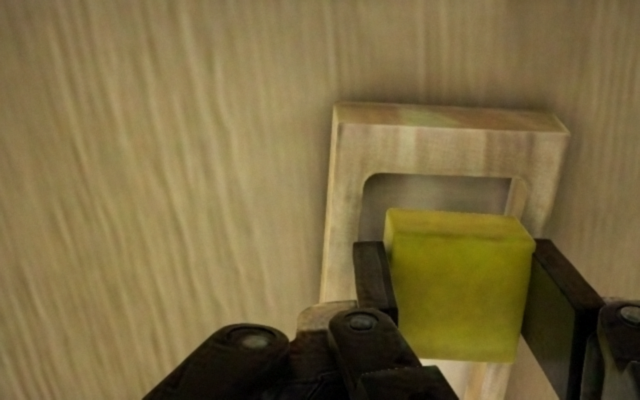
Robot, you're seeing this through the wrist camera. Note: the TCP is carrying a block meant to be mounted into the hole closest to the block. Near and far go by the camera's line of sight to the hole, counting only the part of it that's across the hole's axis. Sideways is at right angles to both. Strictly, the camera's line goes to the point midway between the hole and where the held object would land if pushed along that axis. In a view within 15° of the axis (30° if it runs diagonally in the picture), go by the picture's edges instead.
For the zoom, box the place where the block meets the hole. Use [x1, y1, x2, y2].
[290, 40, 620, 370]
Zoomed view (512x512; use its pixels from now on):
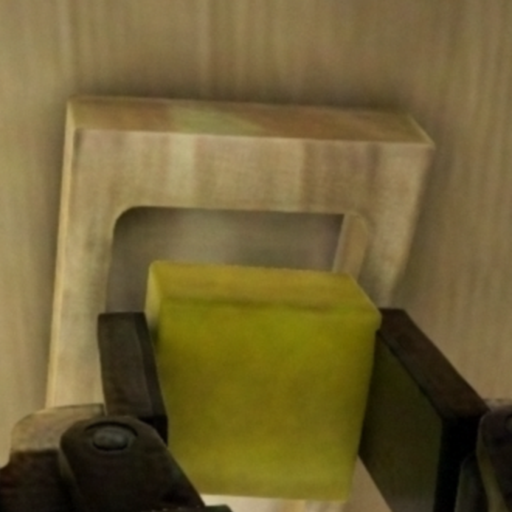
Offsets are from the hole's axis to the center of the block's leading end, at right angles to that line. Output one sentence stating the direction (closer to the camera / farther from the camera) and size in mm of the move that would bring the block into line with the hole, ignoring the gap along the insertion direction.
Move it 4.0 mm closer to the camera.
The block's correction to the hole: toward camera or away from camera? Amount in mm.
Toward camera, 4.0 mm.
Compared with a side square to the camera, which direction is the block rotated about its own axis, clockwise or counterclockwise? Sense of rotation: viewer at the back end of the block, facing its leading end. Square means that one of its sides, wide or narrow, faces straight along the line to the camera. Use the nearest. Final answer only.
clockwise
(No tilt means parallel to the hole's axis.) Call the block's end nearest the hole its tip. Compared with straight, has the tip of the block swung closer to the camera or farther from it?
farther
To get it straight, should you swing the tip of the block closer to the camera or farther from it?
closer
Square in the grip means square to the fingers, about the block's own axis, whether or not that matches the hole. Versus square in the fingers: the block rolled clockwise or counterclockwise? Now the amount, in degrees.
clockwise, 5°
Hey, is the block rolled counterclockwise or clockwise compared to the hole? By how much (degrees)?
0°
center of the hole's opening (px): (227,318)
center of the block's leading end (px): (238,356)
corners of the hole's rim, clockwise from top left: (116,205), (374,215), (326,418), (92,412)
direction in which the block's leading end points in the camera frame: [-0.01, -0.32, 0.95]
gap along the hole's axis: 0.51 cm
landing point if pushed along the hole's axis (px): (231,338)
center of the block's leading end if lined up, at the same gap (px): (234,336)
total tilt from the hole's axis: 11°
